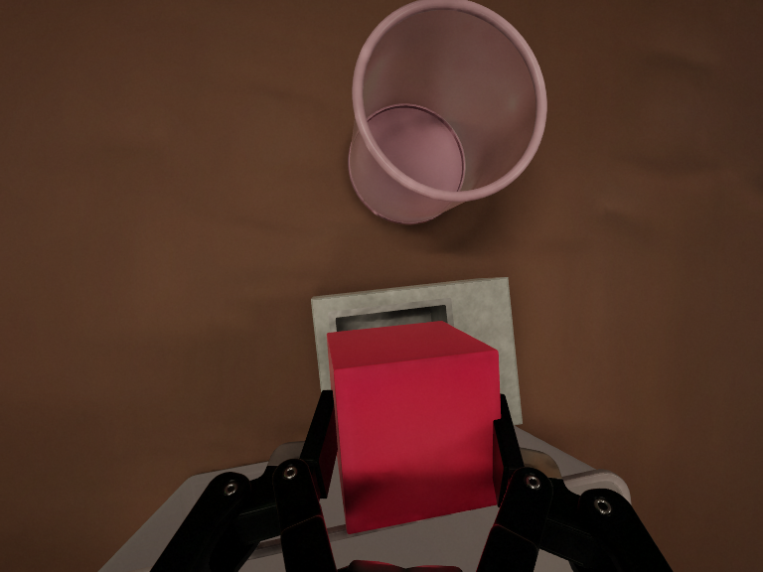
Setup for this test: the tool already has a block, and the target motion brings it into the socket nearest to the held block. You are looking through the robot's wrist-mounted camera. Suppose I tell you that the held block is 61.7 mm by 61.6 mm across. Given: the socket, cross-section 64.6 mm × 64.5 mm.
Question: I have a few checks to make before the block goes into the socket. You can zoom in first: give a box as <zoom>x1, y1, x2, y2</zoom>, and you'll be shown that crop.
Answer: <zoom>220, 220, 500, 500</zoom>
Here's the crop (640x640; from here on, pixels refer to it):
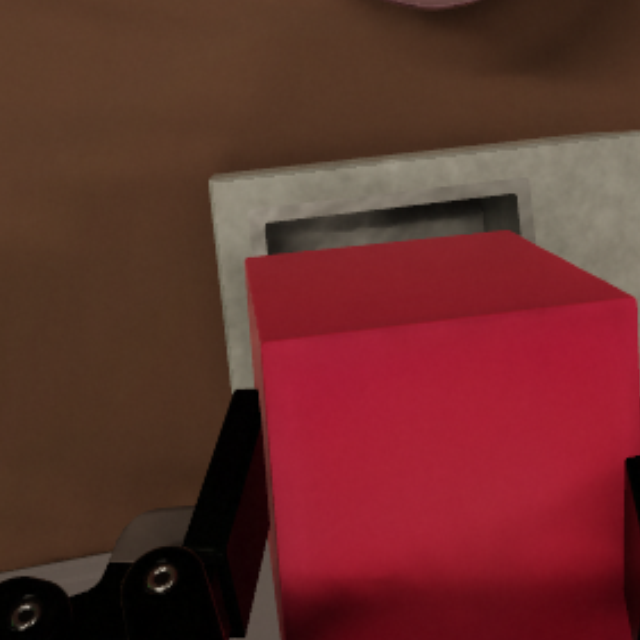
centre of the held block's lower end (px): (389, 374)
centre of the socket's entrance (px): (406, 335)
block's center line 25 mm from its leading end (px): (414, 416)
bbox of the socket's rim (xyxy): [264, 192, 542, 484]
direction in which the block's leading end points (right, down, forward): [-0.18, -0.09, 0.98]
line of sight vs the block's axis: 23°
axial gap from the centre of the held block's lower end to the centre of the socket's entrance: 17 mm
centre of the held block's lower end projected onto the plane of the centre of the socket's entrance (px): (377, 356)
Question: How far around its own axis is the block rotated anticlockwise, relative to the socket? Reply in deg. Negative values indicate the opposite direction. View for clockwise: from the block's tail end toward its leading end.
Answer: -1
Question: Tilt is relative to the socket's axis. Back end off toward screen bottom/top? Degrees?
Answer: Toward screen bottom, 5°
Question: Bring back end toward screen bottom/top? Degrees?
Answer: Toward screen top, 5°
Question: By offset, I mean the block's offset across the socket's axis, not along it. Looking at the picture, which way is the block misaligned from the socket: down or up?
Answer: Down
